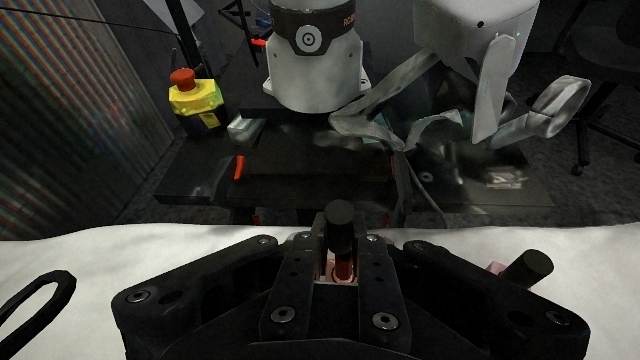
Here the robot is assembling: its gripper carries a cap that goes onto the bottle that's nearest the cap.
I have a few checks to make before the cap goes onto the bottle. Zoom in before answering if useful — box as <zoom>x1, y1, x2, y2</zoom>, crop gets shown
<zoom>290, 180, 390, 280</zoom>
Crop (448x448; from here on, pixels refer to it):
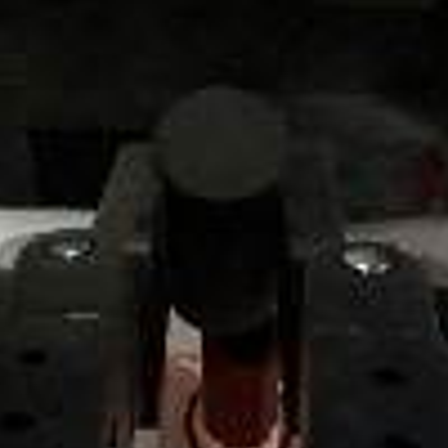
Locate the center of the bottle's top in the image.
(242, 336)
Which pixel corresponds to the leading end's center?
(222, 280)
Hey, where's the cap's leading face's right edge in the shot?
(282, 282)
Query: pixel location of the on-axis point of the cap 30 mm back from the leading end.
(221, 162)
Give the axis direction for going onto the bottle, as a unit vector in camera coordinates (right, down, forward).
[0.05, 0.66, 0.75]
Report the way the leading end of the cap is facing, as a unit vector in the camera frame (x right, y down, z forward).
[0.06, 0.66, 0.75]
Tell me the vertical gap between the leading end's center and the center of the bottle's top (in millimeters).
13 mm
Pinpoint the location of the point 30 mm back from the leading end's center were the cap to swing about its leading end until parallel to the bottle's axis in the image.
(223, 162)
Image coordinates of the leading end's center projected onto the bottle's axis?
(244, 294)
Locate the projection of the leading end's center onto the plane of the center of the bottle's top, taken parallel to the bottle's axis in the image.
(221, 322)
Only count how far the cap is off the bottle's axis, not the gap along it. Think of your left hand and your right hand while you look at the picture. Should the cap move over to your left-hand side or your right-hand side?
It should move over to the right-hand side.
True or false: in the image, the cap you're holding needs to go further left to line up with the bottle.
False
